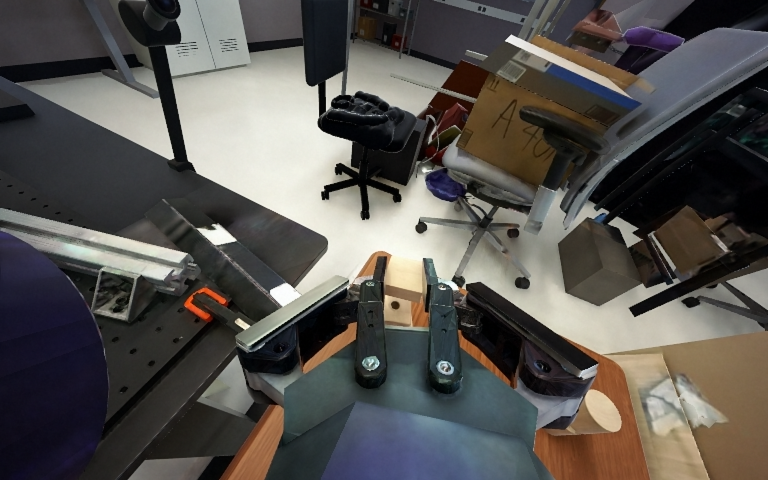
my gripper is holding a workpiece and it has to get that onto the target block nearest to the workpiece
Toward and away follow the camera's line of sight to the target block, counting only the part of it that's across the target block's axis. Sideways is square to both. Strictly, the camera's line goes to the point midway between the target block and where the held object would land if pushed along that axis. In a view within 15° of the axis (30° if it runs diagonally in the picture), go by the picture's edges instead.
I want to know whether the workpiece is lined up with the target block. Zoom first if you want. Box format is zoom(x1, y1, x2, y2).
zoom(350, 250, 460, 360)
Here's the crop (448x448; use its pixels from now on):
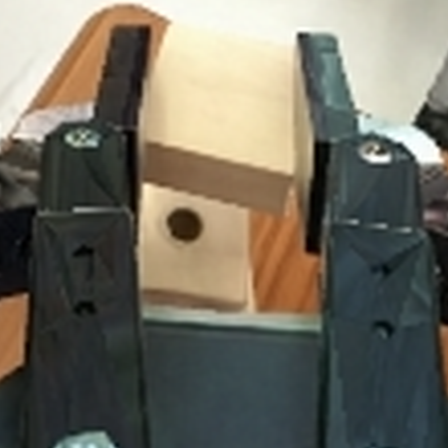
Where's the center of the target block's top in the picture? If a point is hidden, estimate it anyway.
(185, 225)
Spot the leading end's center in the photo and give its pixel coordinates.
(223, 137)
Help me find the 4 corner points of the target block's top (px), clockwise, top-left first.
(125, 153), (251, 173), (250, 302), (112, 282)
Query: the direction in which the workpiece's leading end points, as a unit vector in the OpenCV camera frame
[0.02, 0.72, 0.70]
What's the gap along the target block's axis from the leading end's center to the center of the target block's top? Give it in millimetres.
34.8 mm
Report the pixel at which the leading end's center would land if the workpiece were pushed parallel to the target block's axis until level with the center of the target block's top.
(186, 218)
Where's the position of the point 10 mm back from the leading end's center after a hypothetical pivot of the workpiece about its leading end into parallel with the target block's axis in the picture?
(236, 109)
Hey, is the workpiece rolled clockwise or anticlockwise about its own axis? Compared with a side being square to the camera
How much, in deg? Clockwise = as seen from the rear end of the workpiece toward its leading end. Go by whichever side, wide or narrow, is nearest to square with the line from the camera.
Clockwise, 9°
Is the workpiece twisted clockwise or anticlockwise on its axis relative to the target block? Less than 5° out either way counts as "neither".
Clockwise
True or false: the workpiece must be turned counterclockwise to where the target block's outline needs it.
True
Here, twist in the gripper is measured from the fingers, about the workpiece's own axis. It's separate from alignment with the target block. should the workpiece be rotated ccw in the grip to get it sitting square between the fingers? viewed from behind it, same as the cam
yes
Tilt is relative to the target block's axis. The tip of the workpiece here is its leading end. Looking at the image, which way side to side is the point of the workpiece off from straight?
Right
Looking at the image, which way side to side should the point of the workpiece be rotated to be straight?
Left
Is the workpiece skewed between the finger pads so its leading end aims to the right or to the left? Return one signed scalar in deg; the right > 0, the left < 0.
0
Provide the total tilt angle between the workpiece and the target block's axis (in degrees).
11°
